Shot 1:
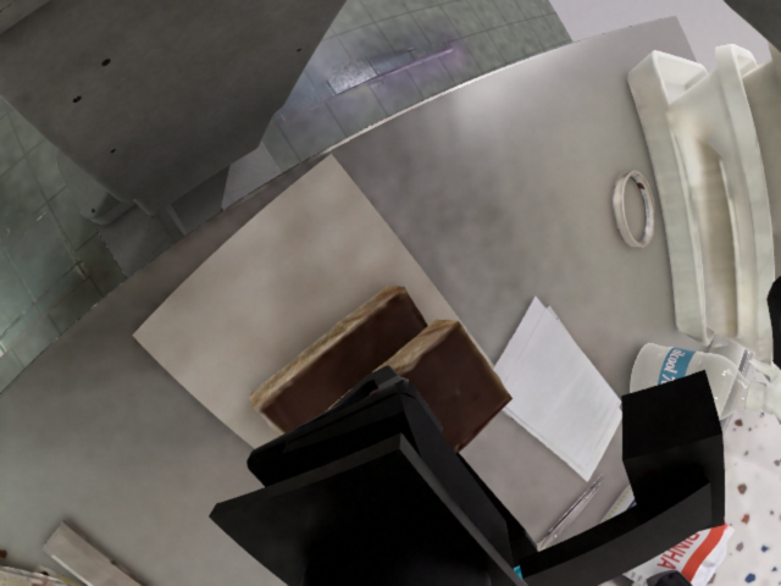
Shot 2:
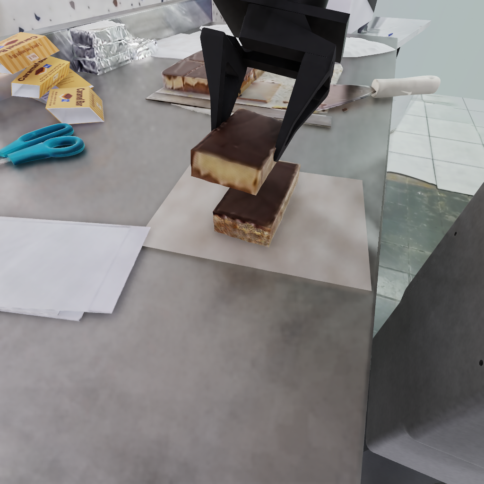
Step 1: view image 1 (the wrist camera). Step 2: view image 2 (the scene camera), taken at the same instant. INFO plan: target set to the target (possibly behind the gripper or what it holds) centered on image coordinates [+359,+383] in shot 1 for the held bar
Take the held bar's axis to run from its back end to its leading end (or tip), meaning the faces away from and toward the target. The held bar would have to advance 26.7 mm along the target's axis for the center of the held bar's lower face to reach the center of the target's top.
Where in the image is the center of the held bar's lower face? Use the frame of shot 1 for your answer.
(400, 412)
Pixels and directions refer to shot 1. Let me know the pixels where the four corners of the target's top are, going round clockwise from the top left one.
(254, 409), (407, 288), (448, 357), (312, 473)
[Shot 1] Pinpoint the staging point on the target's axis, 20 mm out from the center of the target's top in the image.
(373, 393)
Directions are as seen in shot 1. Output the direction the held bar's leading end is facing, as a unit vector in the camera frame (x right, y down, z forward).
[-0.37, 0.02, 0.93]
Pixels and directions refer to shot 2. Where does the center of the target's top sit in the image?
(260, 184)
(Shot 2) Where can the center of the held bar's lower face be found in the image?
(244, 158)
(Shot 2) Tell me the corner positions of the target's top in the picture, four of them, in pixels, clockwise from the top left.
(254, 153), (300, 163), (269, 227), (211, 211)
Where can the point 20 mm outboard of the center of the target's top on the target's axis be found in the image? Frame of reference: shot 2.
(261, 166)
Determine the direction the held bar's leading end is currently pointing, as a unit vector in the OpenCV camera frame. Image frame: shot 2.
[-0.12, 0.68, 0.73]
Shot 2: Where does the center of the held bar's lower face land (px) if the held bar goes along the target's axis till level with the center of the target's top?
(243, 183)
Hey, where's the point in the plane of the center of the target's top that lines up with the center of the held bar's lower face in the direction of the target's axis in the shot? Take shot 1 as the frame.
(379, 398)
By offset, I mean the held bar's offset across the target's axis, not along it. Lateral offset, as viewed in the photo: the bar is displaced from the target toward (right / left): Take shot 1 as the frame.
Right
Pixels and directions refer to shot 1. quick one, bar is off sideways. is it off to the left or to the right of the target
to the right
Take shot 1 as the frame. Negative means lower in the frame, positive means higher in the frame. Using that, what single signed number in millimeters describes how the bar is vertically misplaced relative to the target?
-11 mm
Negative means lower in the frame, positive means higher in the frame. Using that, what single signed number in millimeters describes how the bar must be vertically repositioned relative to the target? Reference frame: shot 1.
+11 mm
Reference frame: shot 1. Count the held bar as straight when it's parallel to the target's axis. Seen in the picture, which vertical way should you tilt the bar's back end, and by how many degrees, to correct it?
Down, 4°
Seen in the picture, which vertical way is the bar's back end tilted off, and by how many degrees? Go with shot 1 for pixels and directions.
Up, 4°
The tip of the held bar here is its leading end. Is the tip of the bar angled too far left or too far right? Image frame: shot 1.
Too far right
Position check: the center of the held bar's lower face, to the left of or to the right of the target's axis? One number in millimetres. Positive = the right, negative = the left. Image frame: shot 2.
-17
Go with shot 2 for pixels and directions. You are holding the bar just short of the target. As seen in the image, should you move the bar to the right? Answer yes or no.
Yes
